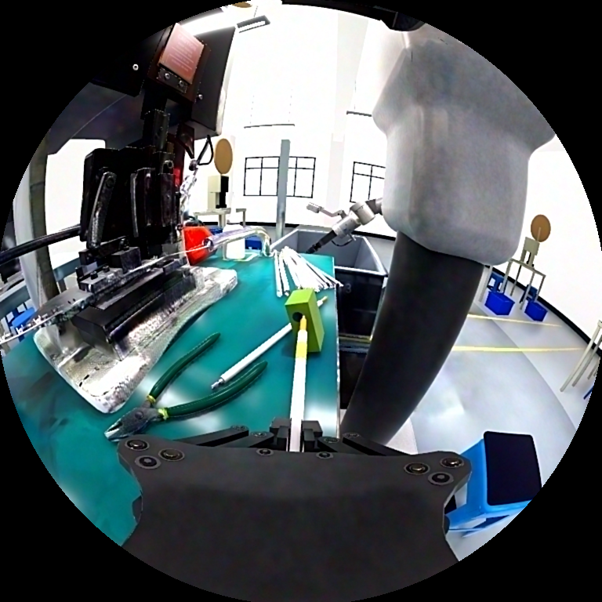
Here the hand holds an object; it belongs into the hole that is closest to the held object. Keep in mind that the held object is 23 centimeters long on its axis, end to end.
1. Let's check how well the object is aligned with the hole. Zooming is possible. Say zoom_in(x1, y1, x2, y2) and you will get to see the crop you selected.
zoom_in(240, 260, 340, 360)
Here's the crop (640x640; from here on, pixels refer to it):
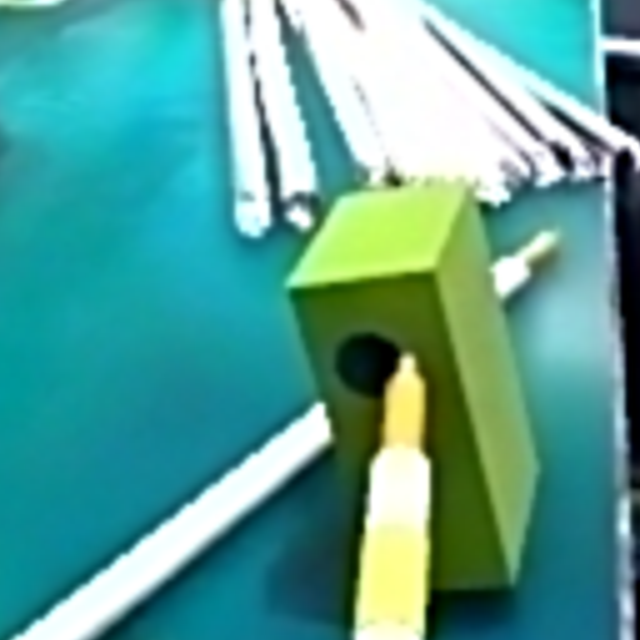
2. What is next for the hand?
Swing the object's back end 10° to the left, pivoting on its leading end. Move the object 5 mm to the left and 5 mm away from the viewer. Then slide it straight in.
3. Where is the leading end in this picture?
[407, 361]
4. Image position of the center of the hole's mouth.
[370, 366]
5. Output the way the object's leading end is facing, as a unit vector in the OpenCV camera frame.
[0.05, -0.49, 0.87]
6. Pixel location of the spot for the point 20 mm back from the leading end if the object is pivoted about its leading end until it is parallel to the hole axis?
[377, 436]
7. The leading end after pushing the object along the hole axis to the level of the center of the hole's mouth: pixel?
[411, 352]
